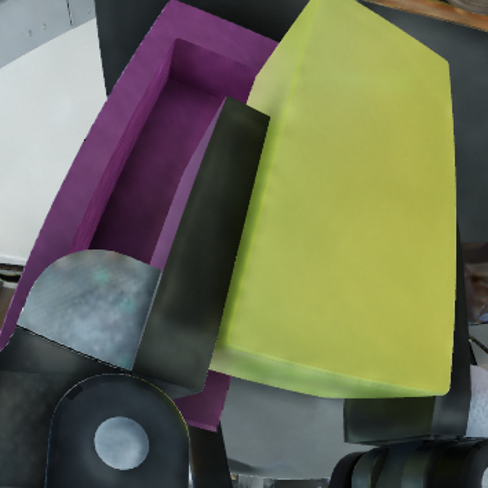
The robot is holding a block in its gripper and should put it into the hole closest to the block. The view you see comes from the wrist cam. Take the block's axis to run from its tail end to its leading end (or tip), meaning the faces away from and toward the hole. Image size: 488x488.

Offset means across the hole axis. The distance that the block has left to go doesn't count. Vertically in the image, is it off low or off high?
Low
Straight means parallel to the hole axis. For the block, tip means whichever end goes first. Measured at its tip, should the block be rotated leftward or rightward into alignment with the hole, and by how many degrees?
Rightward, 7°
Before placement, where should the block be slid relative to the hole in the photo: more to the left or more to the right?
It should be slid more to the left.
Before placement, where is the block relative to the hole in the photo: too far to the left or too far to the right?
It's too far to the right.
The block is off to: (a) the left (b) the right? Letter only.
b
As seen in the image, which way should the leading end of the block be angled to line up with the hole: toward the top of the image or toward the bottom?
top
